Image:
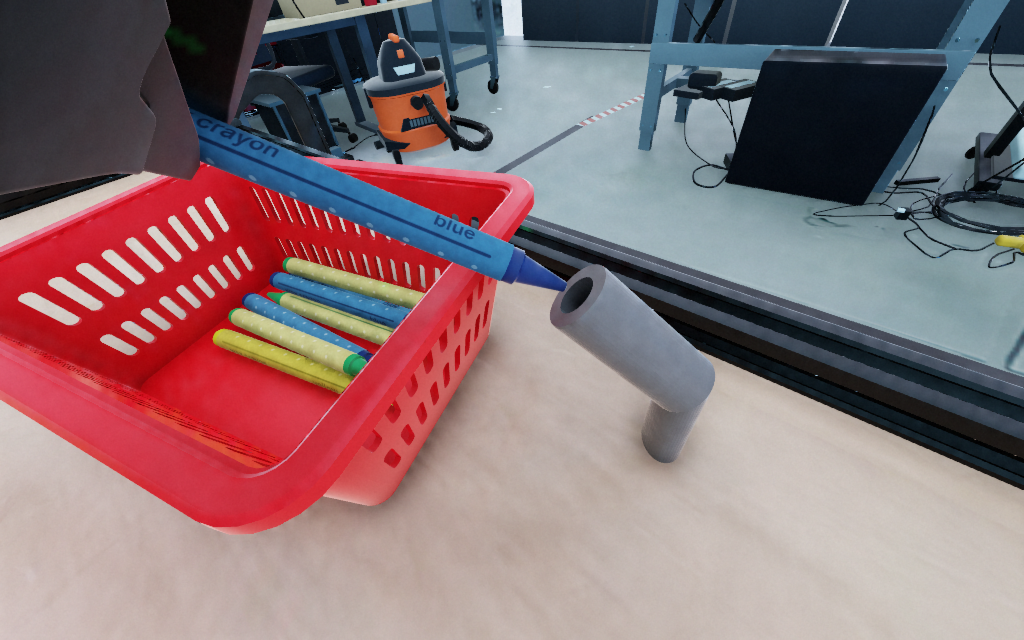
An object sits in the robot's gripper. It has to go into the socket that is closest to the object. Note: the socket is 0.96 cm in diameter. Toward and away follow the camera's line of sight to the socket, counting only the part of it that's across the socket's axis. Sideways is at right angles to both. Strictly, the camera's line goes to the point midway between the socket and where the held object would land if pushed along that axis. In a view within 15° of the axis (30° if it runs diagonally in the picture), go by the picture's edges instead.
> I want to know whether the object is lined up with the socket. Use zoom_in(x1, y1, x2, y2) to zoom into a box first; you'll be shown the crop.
zoom_in(370, 100, 600, 330)
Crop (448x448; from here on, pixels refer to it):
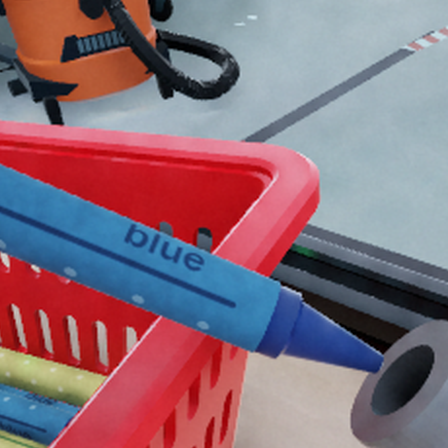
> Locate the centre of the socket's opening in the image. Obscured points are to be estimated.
(401, 380)
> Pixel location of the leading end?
(382, 365)
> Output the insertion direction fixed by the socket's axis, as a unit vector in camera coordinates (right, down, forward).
[0.76, 0.54, 0.36]
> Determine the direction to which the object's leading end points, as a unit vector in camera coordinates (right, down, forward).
[0.92, 0.35, 0.20]
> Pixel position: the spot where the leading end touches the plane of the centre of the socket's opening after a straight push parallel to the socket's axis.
(399, 380)
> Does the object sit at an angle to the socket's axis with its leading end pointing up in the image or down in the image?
up
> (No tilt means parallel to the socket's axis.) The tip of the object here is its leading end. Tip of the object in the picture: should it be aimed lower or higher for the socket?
lower
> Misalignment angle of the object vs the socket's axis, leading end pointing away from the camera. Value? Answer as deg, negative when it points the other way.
-7
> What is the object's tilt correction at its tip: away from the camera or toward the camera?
The tip needs 7° away from the camera.
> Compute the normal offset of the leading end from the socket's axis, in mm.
0 mm
